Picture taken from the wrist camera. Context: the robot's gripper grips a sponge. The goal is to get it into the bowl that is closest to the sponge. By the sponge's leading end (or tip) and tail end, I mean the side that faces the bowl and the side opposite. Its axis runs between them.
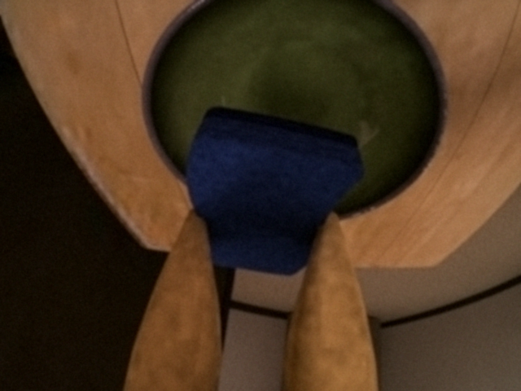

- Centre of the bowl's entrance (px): (294, 142)
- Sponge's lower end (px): (264, 199)
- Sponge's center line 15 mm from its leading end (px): (261, 221)
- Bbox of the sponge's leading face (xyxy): [193, 104, 361, 250]
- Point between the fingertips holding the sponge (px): (261, 221)
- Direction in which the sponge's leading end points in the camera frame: [0.11, -0.78, 0.61]
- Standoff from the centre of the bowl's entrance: 41.8 mm
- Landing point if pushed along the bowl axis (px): (270, 149)
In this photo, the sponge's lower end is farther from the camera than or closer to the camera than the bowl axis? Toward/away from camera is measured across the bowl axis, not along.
Farther
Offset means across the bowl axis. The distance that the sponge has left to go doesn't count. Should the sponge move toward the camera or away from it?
toward
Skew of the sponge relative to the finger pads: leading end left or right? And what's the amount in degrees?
3° right
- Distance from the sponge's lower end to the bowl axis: 17.7 mm
